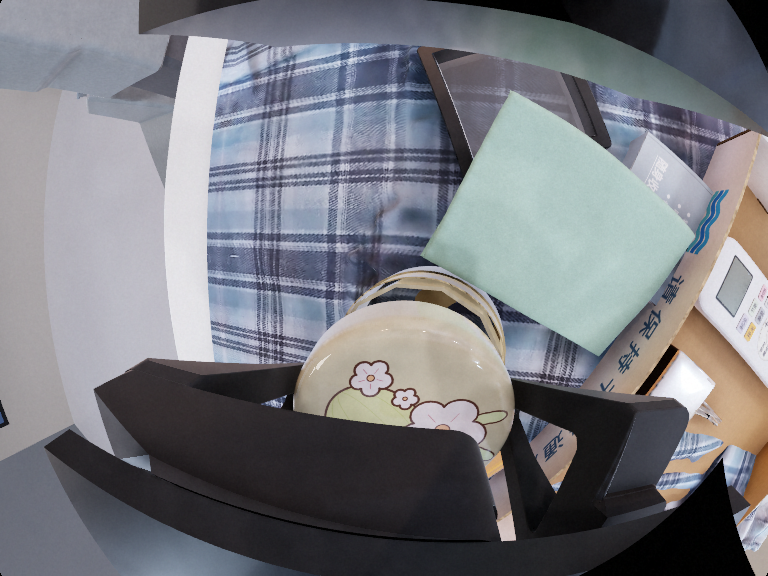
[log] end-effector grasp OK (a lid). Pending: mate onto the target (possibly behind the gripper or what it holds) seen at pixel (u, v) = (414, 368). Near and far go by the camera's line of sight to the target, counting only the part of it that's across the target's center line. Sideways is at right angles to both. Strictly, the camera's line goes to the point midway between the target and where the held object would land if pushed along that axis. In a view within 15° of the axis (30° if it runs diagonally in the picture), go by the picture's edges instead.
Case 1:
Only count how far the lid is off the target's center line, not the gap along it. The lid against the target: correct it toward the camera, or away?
toward the camera

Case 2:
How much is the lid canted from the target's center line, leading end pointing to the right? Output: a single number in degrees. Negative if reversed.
-14

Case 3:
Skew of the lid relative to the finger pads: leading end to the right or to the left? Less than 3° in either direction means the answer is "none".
none

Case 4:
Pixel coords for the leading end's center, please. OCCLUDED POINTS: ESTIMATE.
x=404, y=397

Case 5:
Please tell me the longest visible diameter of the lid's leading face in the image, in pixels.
200

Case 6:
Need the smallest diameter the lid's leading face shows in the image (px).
165

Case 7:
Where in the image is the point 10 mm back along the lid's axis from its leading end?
x=403, y=413

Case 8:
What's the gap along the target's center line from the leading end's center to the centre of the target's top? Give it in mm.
13 mm

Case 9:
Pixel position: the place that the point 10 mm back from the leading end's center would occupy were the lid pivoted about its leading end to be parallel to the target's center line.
x=397, y=411

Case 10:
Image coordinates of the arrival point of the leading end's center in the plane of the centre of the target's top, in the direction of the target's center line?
x=411, y=382
